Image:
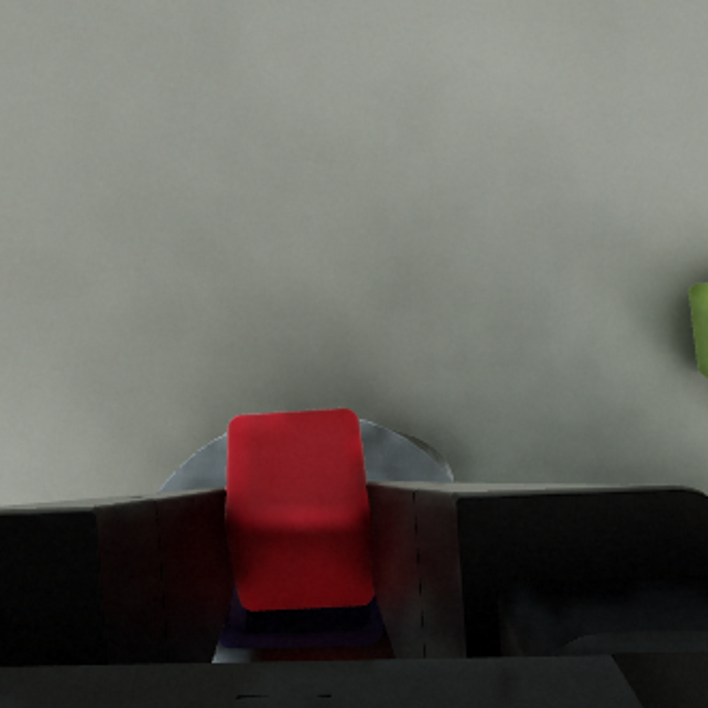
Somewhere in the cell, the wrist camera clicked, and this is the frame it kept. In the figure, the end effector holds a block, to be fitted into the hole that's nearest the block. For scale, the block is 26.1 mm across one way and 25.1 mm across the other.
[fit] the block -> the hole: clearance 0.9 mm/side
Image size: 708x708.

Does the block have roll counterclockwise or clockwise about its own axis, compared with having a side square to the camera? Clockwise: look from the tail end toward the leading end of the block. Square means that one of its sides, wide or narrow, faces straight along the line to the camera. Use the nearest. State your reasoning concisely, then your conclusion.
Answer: Across its leading end, its midline runs from (242, 552) to (367, 546)
Square to the camera, that would run from (242, 555) to (366, 543)
So it's rolled about 3° clockwise
Final answer: clockwise
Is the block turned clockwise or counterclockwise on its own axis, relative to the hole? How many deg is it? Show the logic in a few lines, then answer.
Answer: Across its leading end, its midline runs from (242, 552) to (367, 546)
Matched to the hole, that would run from (242, 549) to (367, 549)
So it's rolled about 3° counterclockwise
Final answer: counterclockwise, 3°
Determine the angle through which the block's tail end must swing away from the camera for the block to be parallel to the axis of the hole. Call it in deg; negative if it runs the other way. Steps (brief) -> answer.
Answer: If it were straight, the block would be seen about 30° from end-on
It's seen about 33° from end-on
Its tail end leans 33 - 30 = 3° farther from the camera, so its leading end points closer to the camera
Final answer: -3
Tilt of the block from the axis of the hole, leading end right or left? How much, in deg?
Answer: left, 5°
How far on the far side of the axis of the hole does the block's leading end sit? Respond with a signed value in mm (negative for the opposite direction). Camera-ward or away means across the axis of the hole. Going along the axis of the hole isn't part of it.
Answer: -0.9
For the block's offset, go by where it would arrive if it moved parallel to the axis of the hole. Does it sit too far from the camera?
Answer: No.
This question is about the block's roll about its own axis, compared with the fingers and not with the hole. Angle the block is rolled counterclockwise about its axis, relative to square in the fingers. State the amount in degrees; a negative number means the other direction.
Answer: +1
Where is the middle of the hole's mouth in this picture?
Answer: (298, 560)
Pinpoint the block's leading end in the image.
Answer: (304, 549)
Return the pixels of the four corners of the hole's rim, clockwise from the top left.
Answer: (237, 501), (361, 494), (371, 630), (228, 634)
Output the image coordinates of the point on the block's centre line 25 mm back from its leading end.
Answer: (294, 466)
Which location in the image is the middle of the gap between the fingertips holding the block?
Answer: (311, 505)
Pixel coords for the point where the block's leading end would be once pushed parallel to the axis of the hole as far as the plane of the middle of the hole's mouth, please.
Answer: (307, 562)
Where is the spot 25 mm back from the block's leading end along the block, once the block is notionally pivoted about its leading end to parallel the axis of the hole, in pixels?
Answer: (285, 474)
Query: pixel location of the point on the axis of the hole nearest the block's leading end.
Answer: (295, 547)
